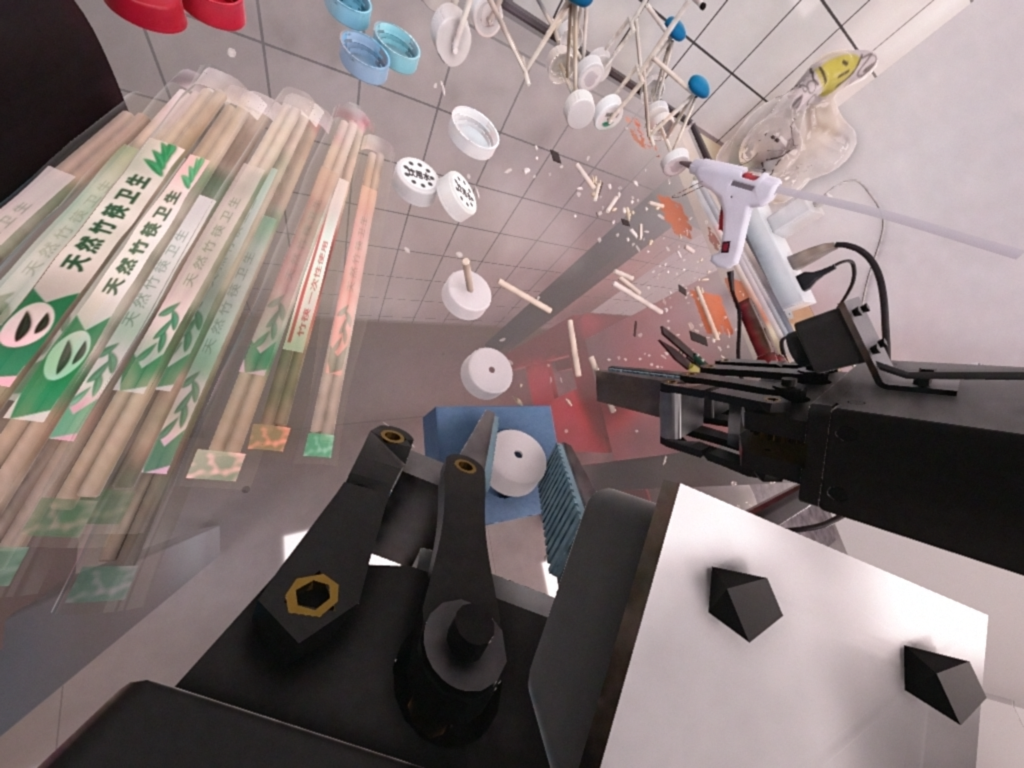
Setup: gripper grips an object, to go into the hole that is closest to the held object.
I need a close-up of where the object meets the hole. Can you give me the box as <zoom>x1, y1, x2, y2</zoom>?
<zoom>410, 390, 560, 540</zoom>
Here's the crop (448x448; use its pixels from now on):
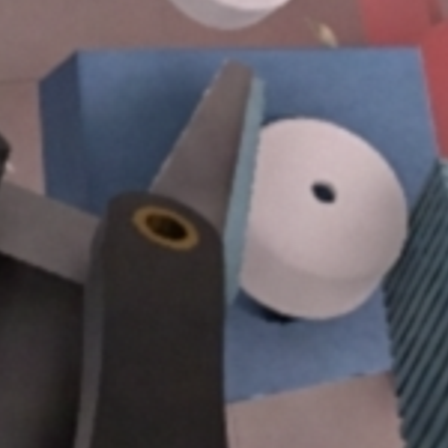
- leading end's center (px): x=298, y=230
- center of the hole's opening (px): x=289, y=216
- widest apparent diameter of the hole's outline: 210 px
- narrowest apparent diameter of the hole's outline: 179 px
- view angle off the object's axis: 38.3°
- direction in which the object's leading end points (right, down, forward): [-0.36, 0.69, 0.63]
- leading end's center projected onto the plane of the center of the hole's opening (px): x=279, y=234
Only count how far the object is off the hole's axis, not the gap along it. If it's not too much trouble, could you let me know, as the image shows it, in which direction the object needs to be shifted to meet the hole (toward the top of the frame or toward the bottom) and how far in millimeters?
Toward the top of the frame, 2.6 mm
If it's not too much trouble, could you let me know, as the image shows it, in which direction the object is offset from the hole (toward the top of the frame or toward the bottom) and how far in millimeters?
Toward the bottom of the frame, 2.6 mm
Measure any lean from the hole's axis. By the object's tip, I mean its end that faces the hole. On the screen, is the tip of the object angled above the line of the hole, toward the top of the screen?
No
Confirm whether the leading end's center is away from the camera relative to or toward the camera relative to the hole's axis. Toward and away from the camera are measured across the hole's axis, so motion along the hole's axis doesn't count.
toward
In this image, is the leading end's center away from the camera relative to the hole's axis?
no
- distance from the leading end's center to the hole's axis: 3.6 mm
